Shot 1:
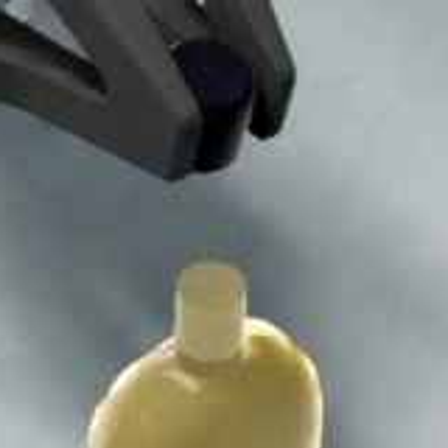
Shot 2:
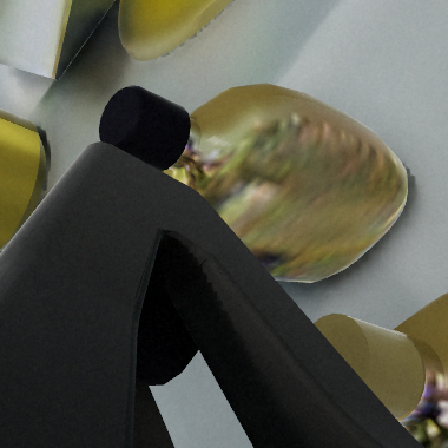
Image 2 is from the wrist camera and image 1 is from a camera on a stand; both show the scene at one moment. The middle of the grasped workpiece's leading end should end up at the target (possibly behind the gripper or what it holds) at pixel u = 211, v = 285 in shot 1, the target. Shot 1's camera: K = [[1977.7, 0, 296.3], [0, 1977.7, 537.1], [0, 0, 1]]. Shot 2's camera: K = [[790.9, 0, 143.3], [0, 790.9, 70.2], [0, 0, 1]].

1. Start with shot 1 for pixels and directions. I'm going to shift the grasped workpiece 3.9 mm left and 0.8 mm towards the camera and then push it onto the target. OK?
No. That move goes the wrong way. Swing the grasped workpiece's back end 6 degrees left and 7 degrees away from the camera, pivoting on its leading end. Move the grasped workpiece 3.9 mm right and 0.8 mm towards the camera. Then guide it straight on.
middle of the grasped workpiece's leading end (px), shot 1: (193, 137)
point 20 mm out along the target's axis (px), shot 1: (216, 193)
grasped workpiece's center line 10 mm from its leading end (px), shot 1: (203, 91)
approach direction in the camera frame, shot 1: [-0.07, 0.62, 0.78]
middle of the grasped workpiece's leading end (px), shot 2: (175, 314)
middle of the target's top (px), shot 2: (332, 358)
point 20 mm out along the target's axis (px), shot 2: (221, 326)
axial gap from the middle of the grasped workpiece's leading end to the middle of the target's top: 30.2 mm
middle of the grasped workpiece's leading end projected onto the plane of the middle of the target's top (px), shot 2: (356, 366)
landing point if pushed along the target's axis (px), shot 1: (188, 281)

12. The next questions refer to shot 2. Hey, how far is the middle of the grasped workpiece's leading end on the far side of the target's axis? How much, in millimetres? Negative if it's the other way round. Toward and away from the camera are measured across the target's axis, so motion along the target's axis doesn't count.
-4.0

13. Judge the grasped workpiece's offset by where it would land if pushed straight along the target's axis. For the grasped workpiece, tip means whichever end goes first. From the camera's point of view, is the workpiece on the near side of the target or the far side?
The near side.
